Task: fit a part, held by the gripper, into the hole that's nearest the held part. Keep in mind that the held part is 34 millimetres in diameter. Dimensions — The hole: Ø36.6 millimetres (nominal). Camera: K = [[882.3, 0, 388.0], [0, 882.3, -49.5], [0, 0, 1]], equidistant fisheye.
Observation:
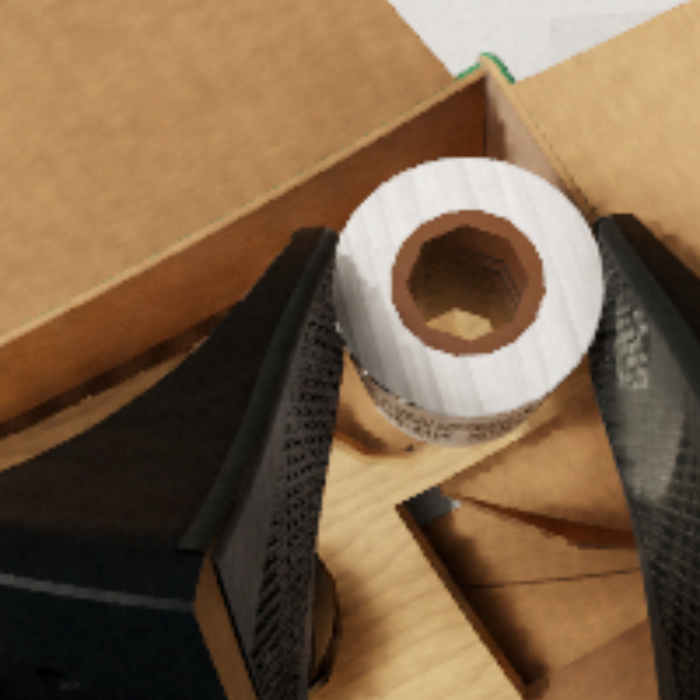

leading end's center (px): (458, 351)
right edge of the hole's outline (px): (479, 377)
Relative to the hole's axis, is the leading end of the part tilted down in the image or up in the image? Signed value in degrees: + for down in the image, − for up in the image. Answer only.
15
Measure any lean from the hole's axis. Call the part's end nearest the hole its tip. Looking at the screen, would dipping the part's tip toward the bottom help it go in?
No
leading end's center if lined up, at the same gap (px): (364, 399)
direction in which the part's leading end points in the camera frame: [0.05, 0.60, 0.80]
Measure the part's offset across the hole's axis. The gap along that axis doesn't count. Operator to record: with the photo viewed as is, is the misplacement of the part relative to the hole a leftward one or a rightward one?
Rightward
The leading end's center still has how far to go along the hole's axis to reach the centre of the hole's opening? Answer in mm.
Unclear when looking along the axis: probably 33 to 54 mm. A look from the side would settle it.
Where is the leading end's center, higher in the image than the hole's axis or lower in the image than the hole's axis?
higher
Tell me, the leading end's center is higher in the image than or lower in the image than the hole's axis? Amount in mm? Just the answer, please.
higher, 8.6 mm
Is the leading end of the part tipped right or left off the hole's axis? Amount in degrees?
left, 3 degrees
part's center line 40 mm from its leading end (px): (466, 293)
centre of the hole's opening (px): (388, 377)
